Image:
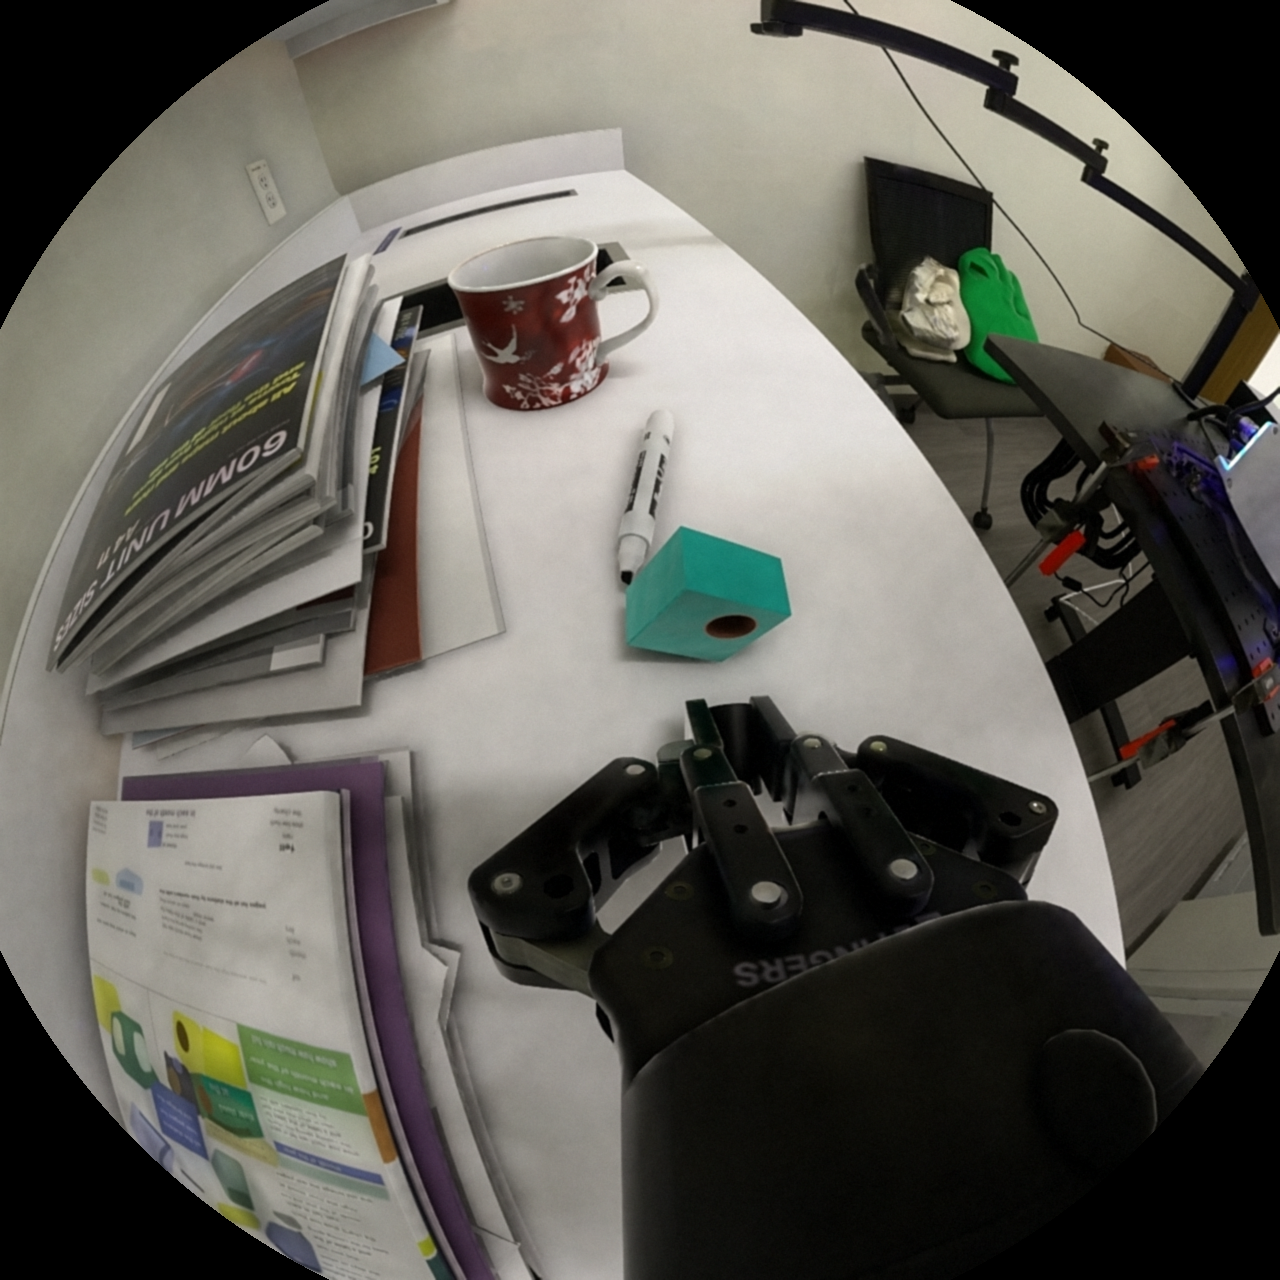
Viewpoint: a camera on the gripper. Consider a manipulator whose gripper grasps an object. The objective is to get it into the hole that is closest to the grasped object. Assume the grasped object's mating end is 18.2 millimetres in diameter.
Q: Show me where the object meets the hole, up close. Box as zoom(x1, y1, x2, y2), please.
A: zoom(570, 520, 860, 810)
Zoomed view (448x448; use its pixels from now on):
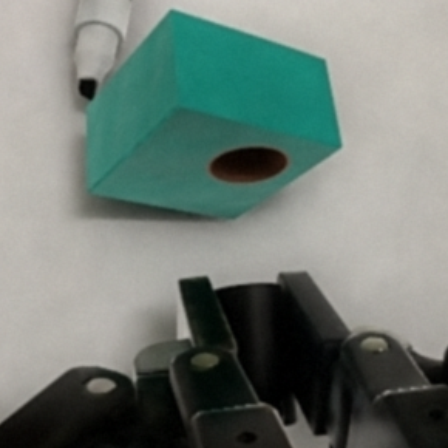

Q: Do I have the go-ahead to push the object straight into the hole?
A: No. Tilt the object's rear end 11° nearer to the camera, pivoting on its leading end. Move the object 3 mm to the right and 4 mm nearer to the camera. Then push it straight in.

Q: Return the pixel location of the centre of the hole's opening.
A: [248, 165]

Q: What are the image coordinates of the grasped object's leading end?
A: [246, 287]

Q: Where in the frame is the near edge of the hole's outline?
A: [247, 147]

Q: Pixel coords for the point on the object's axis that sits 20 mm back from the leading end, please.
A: [253, 374]

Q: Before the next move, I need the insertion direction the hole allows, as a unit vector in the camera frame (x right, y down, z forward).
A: [-0.02, -0.90, 0.44]

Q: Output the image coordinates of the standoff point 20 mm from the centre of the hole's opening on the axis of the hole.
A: [257, 243]

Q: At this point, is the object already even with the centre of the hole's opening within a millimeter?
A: No

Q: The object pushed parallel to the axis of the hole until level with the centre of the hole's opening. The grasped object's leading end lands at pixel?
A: [235, 175]
